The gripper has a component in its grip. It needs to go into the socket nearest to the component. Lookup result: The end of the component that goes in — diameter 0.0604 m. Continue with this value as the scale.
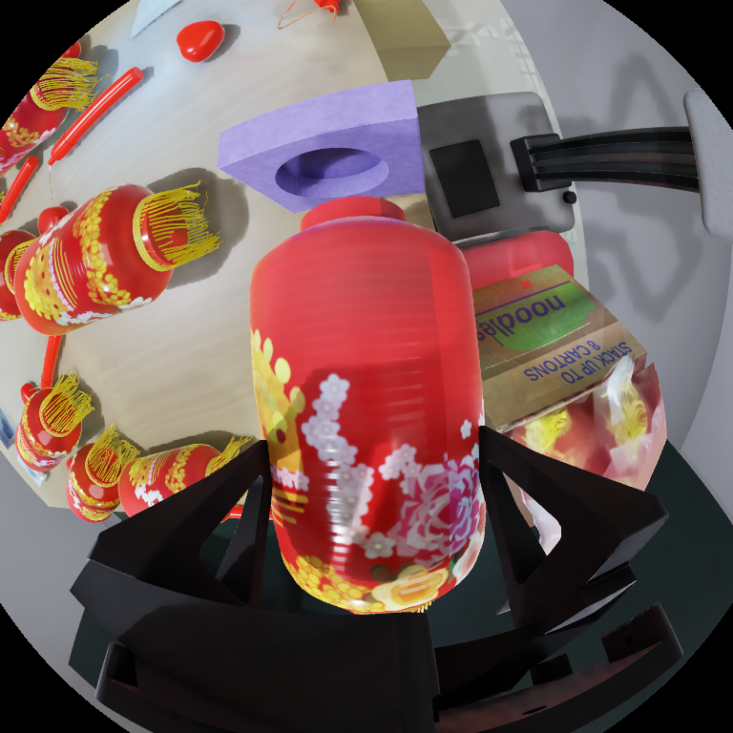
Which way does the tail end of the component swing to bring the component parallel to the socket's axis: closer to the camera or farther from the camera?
Farther
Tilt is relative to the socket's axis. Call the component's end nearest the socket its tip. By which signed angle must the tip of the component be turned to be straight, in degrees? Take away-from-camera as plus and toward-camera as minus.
-10°
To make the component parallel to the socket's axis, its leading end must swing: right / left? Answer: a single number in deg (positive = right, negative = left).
1
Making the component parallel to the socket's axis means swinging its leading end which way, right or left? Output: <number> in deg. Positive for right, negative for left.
1
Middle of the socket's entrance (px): [332, 176]
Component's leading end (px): [353, 223]
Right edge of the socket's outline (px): [388, 173]
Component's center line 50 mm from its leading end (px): [361, 313]
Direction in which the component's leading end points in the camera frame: [-0.09, -1.00, 0.01]
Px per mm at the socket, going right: 1.8
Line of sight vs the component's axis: 62°
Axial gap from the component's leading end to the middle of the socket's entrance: 29.4 mm
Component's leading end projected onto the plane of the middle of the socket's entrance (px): [349, 175]
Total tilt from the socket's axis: 10°
